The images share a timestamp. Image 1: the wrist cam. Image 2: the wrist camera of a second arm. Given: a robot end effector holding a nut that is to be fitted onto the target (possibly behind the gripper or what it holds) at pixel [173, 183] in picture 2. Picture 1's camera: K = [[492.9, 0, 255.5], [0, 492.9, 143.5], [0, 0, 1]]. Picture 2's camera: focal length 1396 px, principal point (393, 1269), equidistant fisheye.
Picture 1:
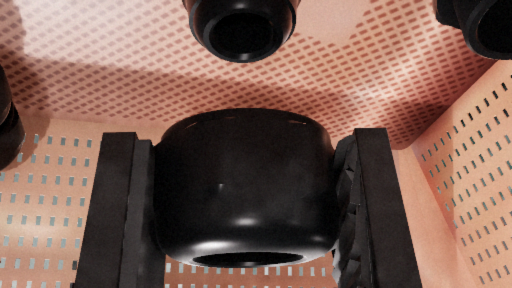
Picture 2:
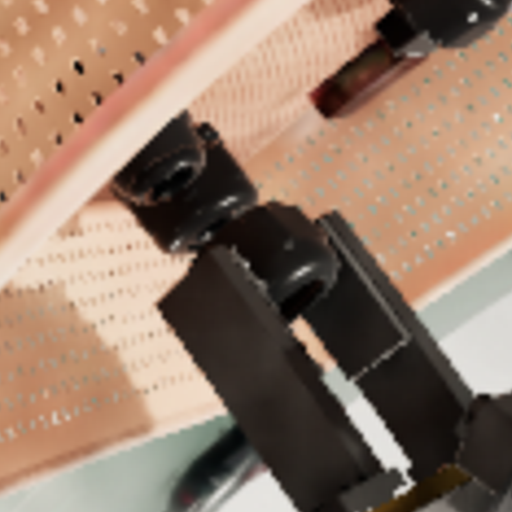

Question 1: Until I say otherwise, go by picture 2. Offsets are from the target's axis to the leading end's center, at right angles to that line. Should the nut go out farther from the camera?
Yes
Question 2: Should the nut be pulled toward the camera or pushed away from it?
pushed
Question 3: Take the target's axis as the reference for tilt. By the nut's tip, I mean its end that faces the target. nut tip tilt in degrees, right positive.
-7
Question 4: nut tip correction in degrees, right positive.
7
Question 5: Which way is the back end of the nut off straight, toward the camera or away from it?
Toward the camera, by 5°.
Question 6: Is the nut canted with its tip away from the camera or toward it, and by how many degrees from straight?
Tip away from the camera, 5°
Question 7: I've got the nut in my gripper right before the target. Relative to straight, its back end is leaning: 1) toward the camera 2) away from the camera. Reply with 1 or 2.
1
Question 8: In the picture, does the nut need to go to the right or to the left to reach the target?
It needs to go to the left.
